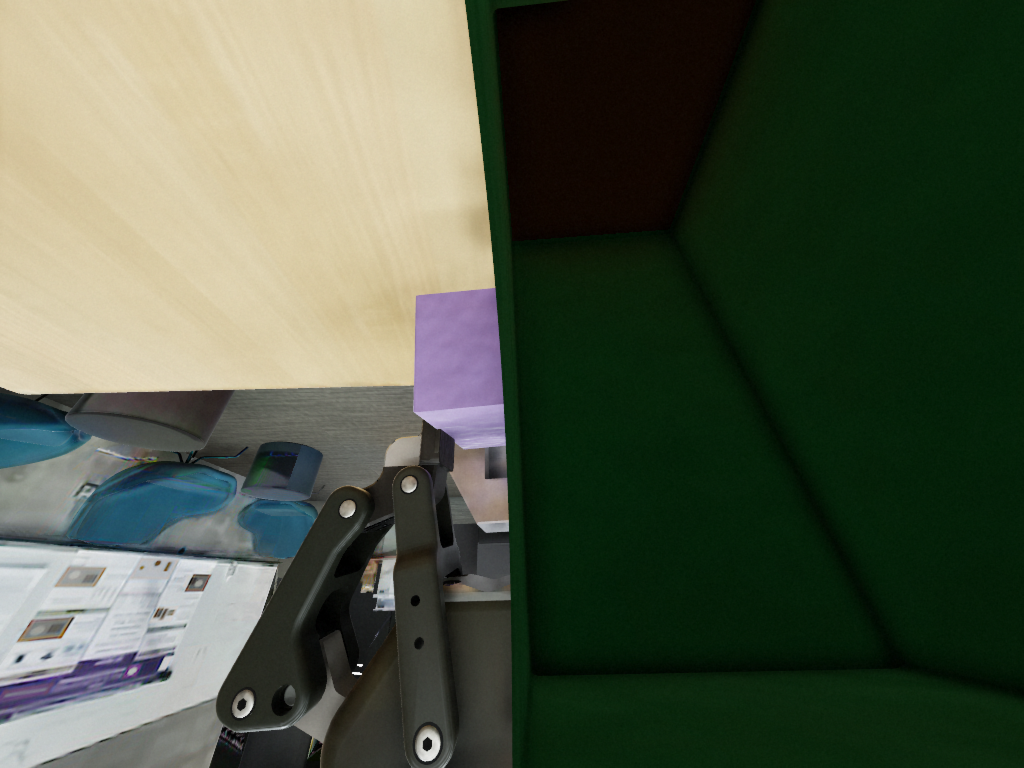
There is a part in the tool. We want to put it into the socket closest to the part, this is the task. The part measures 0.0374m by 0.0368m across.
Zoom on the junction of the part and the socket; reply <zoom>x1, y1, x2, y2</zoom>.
<zoom>340, 240, 660, 560</zoom>
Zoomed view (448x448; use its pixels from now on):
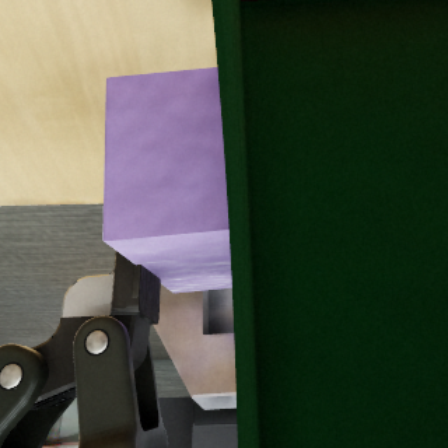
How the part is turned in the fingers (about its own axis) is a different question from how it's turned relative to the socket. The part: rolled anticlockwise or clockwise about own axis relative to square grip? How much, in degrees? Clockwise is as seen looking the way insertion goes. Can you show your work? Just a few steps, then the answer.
Across its leading end, its midline runs from (170, 242) to (270, 232)
Square in the fingers, that would run from (170, 239) to (270, 235)
So it's rolled about 3° anticlockwise
Answer: 3° anticlockwise
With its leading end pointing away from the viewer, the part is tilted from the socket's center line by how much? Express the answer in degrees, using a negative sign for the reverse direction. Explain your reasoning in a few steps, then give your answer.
If it were straight, the part would be seen about 29° from end-on
It's seen about 15° from end-on
Its back end leans 29 - 15 = 14° toward the viewer, so its leading end points away from the viewer
Answer: 14
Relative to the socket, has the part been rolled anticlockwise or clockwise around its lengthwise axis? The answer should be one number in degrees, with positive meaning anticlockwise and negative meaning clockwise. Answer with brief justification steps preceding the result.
Across its leading end, its midline runs from (170, 242) to (270, 232)
Matched to the socket, that would run from (170, 240) to (270, 234)
So it's rolled about 2° anticlockwise
Answer: 2
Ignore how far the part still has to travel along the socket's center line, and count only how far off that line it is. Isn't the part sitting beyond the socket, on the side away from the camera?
Yes
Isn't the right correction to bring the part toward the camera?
Yes
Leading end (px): (220, 237)
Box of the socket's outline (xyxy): [202, 228, 313, 335]
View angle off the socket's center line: 23°
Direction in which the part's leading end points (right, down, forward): [0.03, 0.33, 0.94]
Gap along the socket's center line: 7.8 mm
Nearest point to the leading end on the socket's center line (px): (253, 270)
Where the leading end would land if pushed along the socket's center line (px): (222, 247)
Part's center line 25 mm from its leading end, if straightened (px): (211, 200)
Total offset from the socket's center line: 17.9 mm
